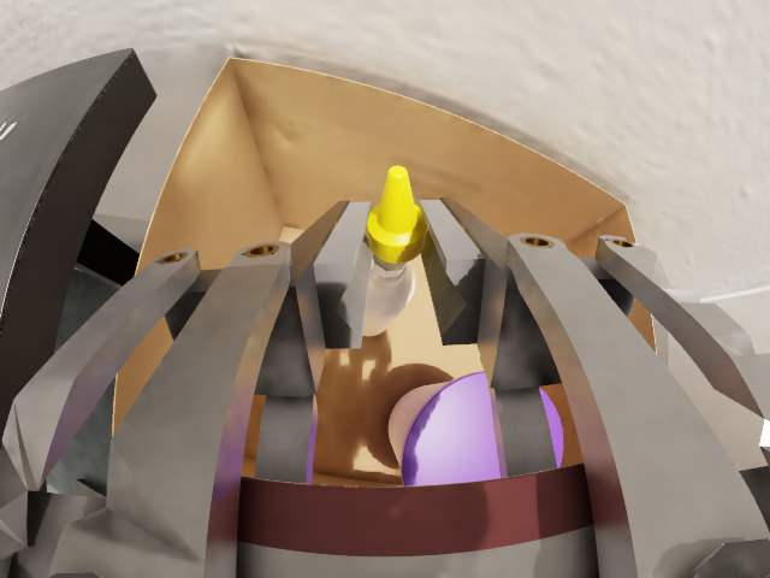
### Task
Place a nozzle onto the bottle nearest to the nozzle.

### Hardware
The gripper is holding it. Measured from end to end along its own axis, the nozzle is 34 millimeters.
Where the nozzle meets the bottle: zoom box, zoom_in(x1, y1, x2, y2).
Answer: zoom_in(320, 140, 500, 320)
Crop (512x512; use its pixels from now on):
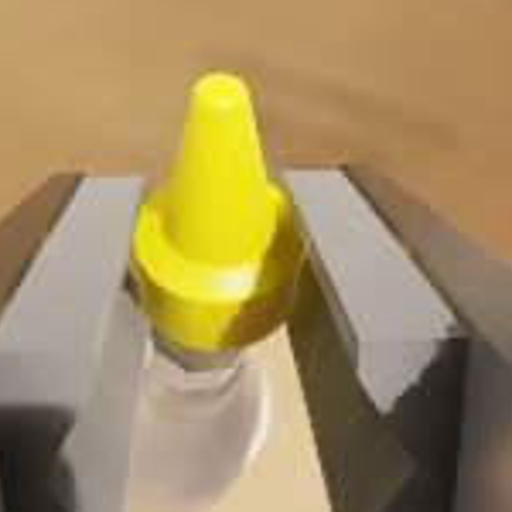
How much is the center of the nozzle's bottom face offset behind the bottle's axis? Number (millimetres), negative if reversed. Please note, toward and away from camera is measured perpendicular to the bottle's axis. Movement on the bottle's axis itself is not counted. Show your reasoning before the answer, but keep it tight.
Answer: Bottom at (217, 286), bottle at (200, 322)
Gap along the axis ≈ 13.9 mm
Pushed straight on, it lands at (202, 325)
Its miss has a component of 2.0 px toward the viewer
Scale that way ≈ 6.59 px/mm
Offset = 2.0 / 6.59 = 0.3 mm
So: -0.3
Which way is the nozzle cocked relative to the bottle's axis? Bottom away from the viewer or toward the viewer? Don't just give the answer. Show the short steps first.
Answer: Bottom at (217, 286)
30 mm back along its center line: (220, 116)
If it were straight, that would be at (263, 165)
The difference has a component of 35.9 px away from the viewer
At about 8.29 px/mm, that's 35.9 / 8.29 = 4.3 mm
Its tail end leans asin(4.3 / 30) = 8° that way, so its bottom points toward the viewer
So: Toward
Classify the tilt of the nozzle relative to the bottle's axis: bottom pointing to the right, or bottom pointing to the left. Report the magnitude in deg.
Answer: Right, 11°
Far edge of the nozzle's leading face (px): (241, 228)
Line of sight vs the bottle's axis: 23°
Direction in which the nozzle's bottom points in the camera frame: [0.02, 0.45, 0.89]
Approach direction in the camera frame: [-0.12, 0.26, 0.96]
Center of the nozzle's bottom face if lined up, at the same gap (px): (215, 283)
